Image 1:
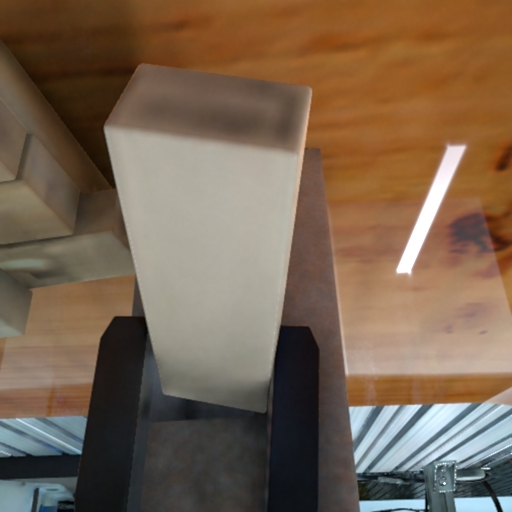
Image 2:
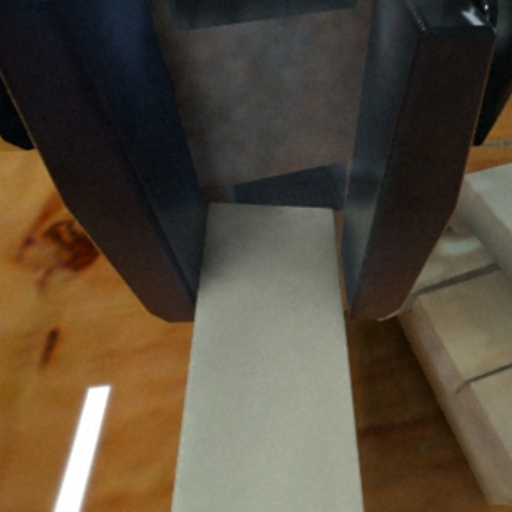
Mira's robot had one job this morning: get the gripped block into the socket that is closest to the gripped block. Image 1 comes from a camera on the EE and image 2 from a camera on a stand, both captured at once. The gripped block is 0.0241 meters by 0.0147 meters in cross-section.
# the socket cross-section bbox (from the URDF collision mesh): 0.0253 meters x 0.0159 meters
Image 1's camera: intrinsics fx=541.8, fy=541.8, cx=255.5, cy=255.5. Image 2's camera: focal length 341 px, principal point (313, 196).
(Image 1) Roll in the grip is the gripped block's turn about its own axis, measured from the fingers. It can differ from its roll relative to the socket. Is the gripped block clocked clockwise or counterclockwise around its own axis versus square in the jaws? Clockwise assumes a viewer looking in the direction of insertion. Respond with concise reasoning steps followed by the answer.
Across its leading end, its midline runs from (170, 366) to (271, 384)
Square in the fingers, that would run from (168, 374) to (271, 376)
So it's rolled about 10° clockwise
Answer: clockwise
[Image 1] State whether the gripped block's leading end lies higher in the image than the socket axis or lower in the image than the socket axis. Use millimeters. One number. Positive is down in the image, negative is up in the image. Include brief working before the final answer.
Leading end at (220, 375), socket at (202, 385)
Gap along the axis ≈ 4.3 mm
Pushed straight in, it lands at (224, 380)
Its miss has a component of 4.0 px up in the image
Scale that way ≈ 4.1 px/mm
Offset = 4.0 / 4.1 = 1.0 mm
Answer: -1.0
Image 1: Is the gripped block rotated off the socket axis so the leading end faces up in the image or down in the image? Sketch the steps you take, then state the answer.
Leading end at (220, 375)
50 mm back along its center line: (216, 234)
If it were straight, that would be at (145, 282)
The difference has a component of 48.7 px up in the image
At about 5.55 px/mm, that's 48.7 / 5.55 = 8.8 mm
Its back end leans asin(8.8 / 50) = 10° that way, so its leading end points down in the image
Answer: down
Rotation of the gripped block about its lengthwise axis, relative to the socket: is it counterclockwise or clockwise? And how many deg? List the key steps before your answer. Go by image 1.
Across its leading end, its midline runs from (170, 366) to (271, 384)
Matched to the socket, that would run from (168, 375) to (271, 375)
So it's rolled about 11° clockwise
Answer: clockwise, 11°
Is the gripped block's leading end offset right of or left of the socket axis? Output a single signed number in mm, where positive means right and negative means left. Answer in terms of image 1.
5.6
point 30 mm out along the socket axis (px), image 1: (161, 344)
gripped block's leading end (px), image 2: (270, 222)
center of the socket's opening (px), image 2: (290, 199)
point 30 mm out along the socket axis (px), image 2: (333, 330)
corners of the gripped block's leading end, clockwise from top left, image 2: (208, 201), (333, 207), (318, 238), (212, 235)
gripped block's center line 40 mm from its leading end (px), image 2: (267, 460)
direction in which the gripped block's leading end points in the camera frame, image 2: [-0.06, -0.84, 0.53]
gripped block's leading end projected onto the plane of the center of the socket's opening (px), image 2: (266, 207)
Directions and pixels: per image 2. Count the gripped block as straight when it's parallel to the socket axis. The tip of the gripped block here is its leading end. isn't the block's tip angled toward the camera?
yes
